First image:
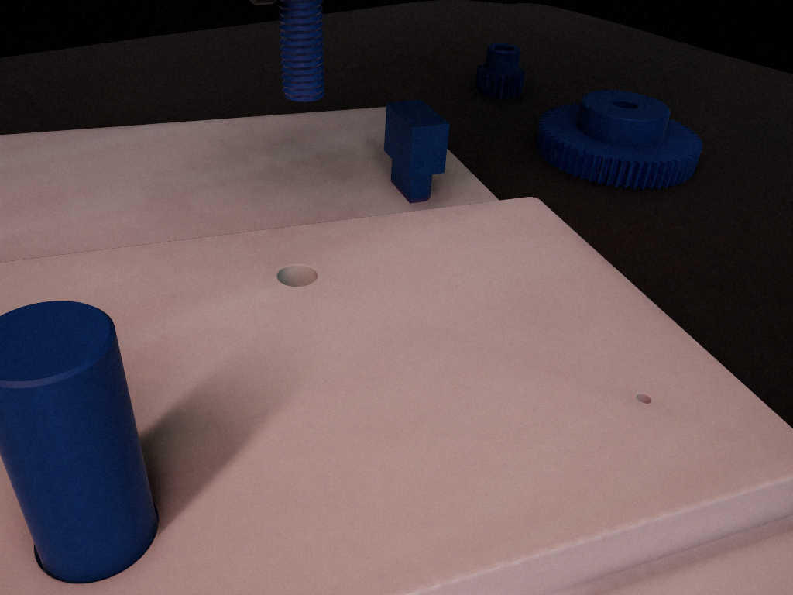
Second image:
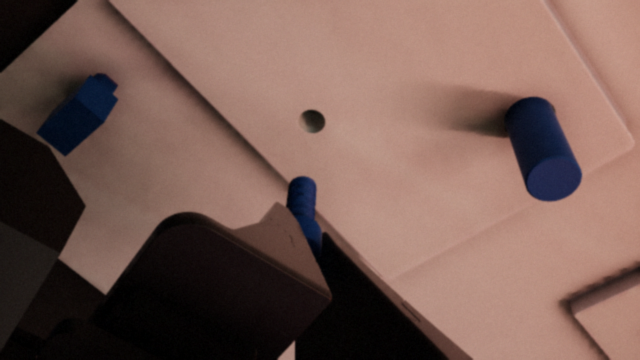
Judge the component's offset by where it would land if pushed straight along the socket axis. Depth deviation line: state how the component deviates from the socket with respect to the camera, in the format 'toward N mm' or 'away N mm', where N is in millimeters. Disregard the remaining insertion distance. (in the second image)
toward 3 mm
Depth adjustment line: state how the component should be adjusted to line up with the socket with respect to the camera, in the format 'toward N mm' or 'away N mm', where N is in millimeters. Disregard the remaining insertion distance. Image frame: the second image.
away 3 mm
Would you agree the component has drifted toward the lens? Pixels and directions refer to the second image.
Yes
